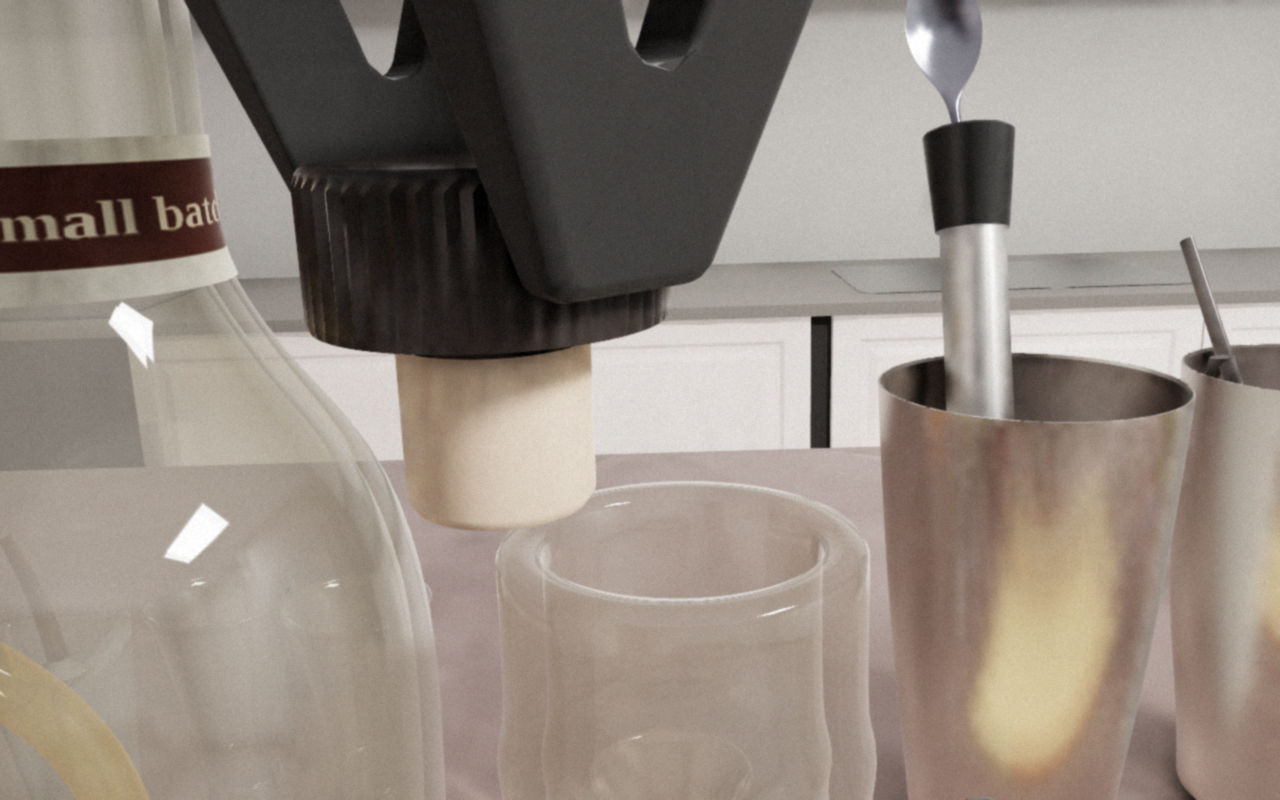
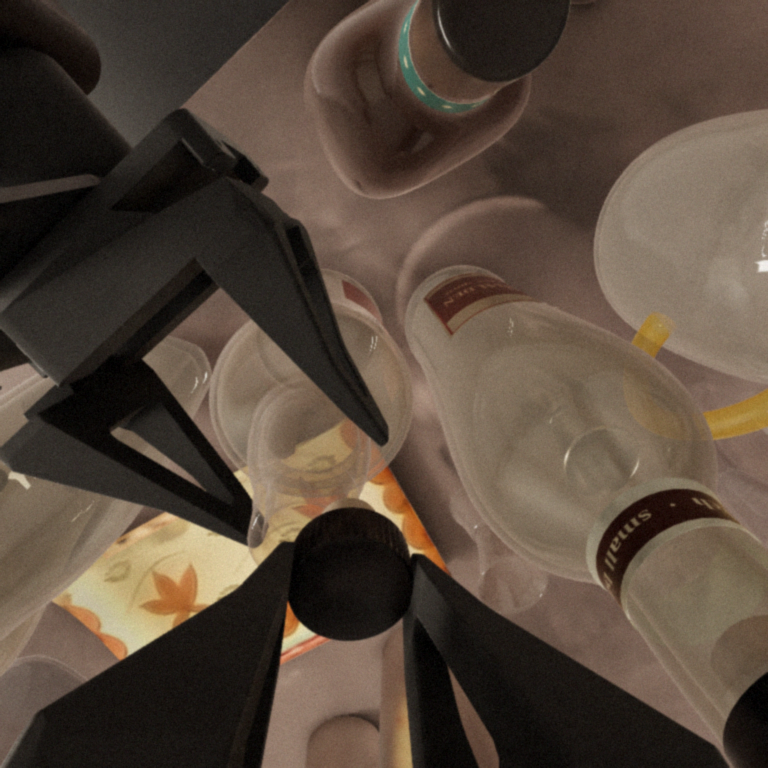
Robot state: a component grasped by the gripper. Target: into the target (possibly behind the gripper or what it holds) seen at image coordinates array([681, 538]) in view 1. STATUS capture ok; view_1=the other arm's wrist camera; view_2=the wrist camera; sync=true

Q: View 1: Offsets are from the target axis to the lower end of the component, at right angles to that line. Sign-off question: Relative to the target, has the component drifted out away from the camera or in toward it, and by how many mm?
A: Out away from the camera, 2.7 mm

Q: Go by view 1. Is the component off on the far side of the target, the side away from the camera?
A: Yes

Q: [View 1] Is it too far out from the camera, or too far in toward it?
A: Too far out from the camera, 2.7 mm.

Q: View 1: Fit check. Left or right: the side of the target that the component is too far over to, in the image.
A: Left

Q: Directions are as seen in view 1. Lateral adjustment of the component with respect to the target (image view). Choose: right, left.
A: Right

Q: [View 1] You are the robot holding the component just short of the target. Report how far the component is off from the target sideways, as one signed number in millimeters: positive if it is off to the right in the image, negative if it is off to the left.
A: -14.4 mm
